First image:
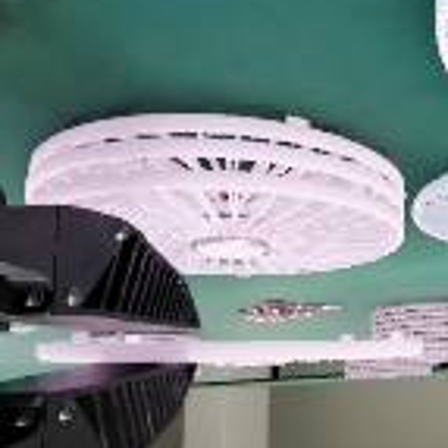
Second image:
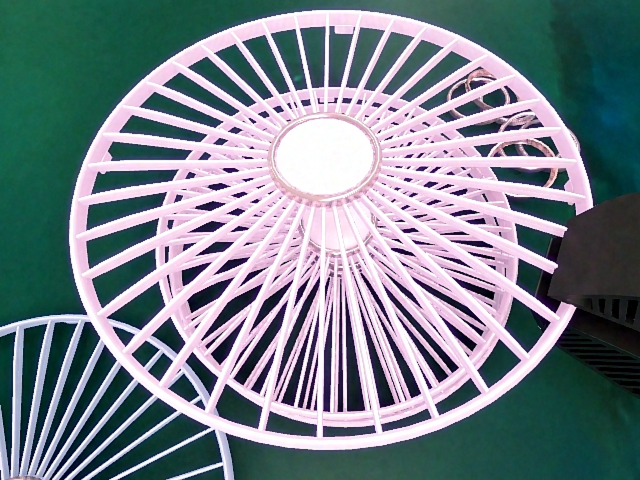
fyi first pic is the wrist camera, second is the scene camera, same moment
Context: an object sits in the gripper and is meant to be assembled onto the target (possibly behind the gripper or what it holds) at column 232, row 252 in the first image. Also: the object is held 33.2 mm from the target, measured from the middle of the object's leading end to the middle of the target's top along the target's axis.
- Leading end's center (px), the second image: (325, 179)
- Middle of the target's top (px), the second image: (337, 216)
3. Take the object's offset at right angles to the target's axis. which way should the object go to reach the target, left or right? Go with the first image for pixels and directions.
left
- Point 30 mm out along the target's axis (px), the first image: (230, 325)
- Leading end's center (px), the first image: (247, 333)
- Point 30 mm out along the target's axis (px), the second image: (342, 173)
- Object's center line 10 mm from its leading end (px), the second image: (324, 157)
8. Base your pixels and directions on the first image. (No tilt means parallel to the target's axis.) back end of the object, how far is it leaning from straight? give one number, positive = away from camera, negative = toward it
+5°
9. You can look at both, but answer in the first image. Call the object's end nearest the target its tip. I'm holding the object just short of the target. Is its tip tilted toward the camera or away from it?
Toward the camera.
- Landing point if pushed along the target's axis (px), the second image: (323, 226)
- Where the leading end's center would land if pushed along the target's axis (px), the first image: (249, 252)
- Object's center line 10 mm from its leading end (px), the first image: (246, 359)
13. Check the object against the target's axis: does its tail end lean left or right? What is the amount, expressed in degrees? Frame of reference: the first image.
Left, 1°
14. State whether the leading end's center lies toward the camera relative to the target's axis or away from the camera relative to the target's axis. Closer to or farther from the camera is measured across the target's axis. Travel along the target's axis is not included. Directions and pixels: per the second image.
Toward
